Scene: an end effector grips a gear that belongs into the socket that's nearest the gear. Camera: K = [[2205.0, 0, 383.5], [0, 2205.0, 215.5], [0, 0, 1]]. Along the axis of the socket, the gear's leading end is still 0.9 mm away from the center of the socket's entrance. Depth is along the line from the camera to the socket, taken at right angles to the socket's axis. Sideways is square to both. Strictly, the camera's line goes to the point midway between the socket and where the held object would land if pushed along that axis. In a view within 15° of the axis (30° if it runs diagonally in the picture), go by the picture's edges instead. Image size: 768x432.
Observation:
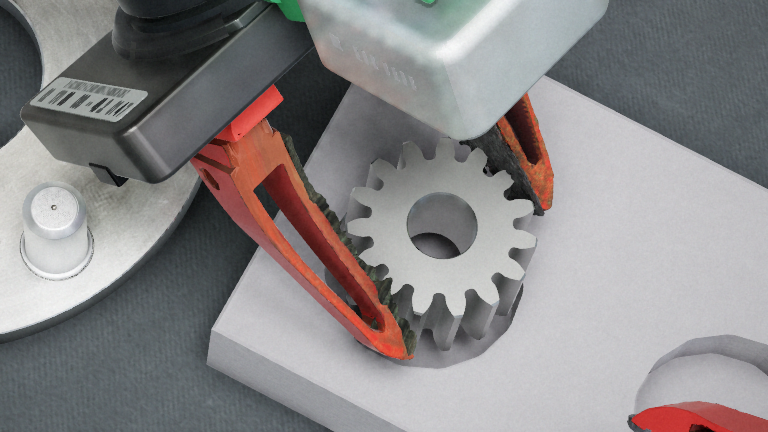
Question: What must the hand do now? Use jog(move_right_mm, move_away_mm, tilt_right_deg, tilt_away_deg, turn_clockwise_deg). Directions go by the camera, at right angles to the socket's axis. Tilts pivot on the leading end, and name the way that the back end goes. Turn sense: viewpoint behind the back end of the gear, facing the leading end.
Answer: jog(-0.4, -2.1, 2, 0, 0)
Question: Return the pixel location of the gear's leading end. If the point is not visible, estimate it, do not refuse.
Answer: (429, 263)
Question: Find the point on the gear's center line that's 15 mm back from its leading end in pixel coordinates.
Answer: (437, 241)
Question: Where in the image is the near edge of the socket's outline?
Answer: (388, 361)
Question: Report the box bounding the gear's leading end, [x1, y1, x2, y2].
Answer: [337, 178, 520, 351]
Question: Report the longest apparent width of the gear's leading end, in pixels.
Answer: 184
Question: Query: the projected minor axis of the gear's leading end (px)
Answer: 172
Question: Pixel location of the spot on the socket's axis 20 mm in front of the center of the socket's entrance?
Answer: (436, 243)
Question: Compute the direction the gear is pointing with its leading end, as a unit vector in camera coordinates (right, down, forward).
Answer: [-0.09, 0.35, 0.93]
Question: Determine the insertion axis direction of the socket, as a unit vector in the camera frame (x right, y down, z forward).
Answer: [-0.12, 0.35, 0.93]
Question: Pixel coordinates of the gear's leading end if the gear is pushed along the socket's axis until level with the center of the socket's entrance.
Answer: (429, 265)
